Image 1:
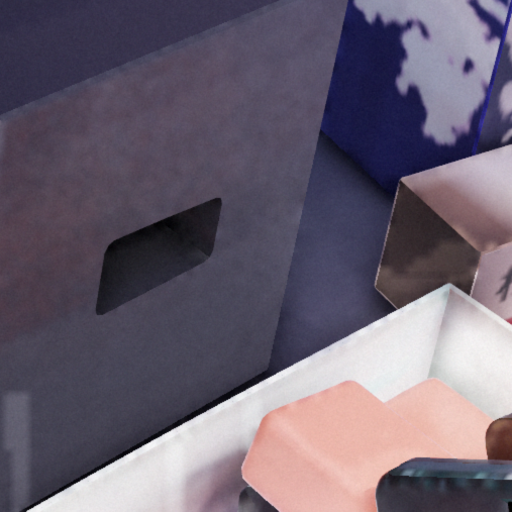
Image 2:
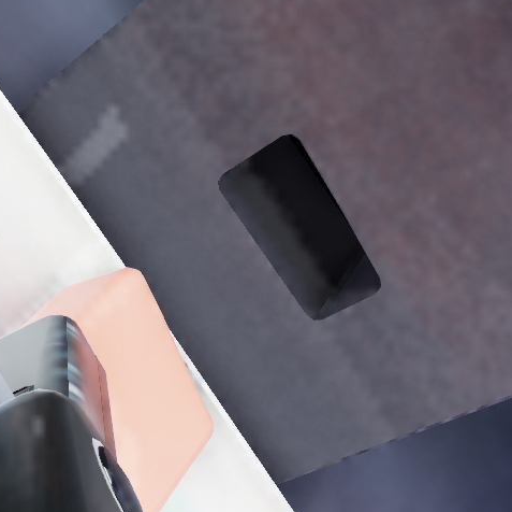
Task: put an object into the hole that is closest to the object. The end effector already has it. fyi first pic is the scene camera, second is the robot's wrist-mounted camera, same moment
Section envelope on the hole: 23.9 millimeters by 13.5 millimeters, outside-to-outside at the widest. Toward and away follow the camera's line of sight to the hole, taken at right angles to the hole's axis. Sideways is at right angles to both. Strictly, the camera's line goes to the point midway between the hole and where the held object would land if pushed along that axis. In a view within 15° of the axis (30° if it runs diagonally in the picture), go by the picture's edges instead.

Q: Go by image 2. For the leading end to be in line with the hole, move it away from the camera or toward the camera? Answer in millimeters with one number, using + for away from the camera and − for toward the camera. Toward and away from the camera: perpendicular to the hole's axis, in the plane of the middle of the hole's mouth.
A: -7.4

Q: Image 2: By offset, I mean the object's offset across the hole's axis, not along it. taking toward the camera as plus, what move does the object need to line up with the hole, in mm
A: +7.4 mm

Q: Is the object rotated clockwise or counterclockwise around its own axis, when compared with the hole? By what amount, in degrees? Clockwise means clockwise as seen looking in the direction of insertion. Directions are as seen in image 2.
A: Clockwise, 11 degrees

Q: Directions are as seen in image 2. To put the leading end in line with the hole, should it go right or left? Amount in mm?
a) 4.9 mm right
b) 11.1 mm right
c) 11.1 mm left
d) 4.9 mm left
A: a

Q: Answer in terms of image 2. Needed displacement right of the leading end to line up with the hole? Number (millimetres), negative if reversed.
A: 4.9

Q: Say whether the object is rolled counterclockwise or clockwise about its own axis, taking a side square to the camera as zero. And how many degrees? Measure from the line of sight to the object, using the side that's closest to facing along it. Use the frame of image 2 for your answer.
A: Clockwise, 28 degrees

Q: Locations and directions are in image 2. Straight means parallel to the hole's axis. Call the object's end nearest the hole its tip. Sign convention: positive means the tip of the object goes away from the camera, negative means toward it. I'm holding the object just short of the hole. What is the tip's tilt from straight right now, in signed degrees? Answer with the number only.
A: -4

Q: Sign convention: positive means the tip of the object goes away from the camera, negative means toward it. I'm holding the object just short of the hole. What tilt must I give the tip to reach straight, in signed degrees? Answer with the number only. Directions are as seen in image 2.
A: 4
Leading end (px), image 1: [294, 421]
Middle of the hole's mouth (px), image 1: [160, 252]
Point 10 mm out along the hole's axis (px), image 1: [209, 288]
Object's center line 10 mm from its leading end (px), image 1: [348, 463]
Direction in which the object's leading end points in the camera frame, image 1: [-0.74, -0.52, 0.42]
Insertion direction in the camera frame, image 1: [-0.73, -0.48, 0.48]
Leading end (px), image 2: [146, 355]
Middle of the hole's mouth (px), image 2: [302, 231]
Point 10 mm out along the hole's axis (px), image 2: [277, 263]
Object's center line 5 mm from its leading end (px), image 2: [125, 379]
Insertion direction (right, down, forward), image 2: [0.44, -0.49, 0.75]
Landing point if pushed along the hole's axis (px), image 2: [242, 245]
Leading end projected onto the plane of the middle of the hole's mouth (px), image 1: [140, 304]
